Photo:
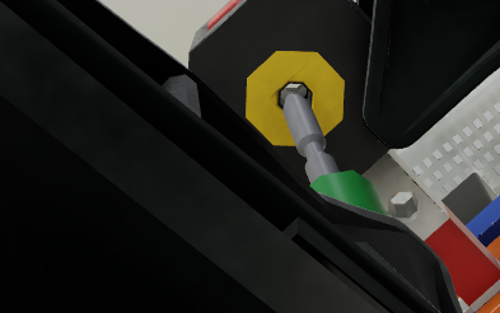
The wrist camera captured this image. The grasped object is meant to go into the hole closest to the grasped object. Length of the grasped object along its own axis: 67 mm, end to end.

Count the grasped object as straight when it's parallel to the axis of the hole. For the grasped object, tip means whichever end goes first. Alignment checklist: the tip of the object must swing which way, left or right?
right
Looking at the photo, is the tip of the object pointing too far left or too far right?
It's pointing too far left.
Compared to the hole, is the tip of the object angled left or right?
Left.
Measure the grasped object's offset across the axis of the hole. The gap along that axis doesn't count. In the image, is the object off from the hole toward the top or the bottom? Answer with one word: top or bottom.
top
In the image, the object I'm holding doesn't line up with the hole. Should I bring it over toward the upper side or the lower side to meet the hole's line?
lower
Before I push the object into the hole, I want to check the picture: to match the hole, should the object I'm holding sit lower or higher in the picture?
lower
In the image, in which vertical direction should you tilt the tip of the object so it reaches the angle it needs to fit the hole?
Down
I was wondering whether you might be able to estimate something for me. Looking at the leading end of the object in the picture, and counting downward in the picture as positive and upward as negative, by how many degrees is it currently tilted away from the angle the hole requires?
-24.0°
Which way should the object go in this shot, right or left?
It should go right.
